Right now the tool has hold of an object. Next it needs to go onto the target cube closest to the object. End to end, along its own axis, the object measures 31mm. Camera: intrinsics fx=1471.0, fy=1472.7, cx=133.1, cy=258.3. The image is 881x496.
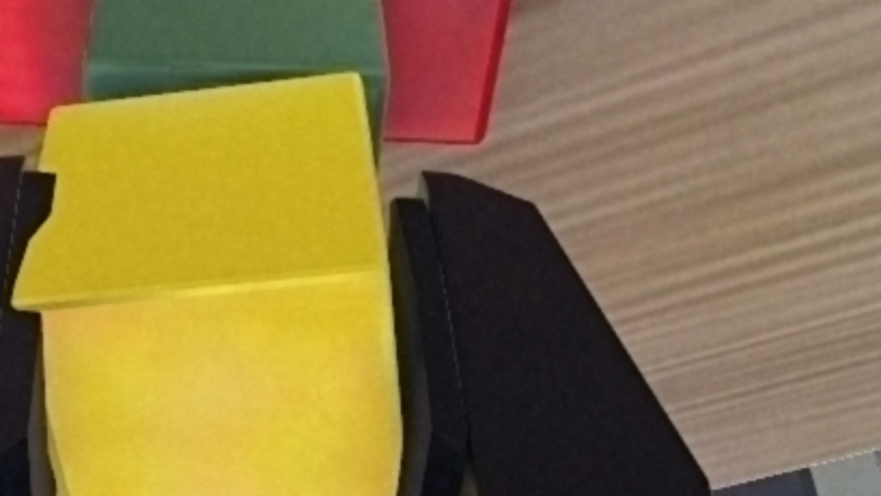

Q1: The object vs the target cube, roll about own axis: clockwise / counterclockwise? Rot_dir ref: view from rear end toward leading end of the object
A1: Counterclockwise
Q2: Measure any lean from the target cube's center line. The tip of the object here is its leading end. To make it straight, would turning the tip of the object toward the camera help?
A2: Yes
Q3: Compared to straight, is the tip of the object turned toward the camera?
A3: No
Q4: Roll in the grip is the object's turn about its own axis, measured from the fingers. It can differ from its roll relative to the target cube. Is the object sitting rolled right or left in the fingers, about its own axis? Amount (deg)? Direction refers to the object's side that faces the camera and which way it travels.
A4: 9.3° left
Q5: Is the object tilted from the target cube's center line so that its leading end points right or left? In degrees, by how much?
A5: 0.7° left
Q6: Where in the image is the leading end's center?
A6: (222, 216)
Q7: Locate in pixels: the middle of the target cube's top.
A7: (229, 194)
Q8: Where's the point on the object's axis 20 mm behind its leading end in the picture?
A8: (220, 346)
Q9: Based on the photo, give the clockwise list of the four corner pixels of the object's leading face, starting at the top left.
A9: (48, 104), (360, 67), (382, 319), (102, 345)
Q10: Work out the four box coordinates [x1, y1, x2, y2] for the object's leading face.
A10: [48, 67, 382, 345]
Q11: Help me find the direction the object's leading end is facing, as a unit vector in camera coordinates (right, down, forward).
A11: [0.06, -0.58, 0.81]
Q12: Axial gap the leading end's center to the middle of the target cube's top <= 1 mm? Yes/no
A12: No
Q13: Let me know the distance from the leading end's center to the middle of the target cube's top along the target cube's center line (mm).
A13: 4.2
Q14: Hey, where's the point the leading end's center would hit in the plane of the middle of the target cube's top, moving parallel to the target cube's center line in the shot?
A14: (223, 190)
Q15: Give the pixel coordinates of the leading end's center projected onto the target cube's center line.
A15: (228, 220)
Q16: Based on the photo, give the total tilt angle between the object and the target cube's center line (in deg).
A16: 4.4
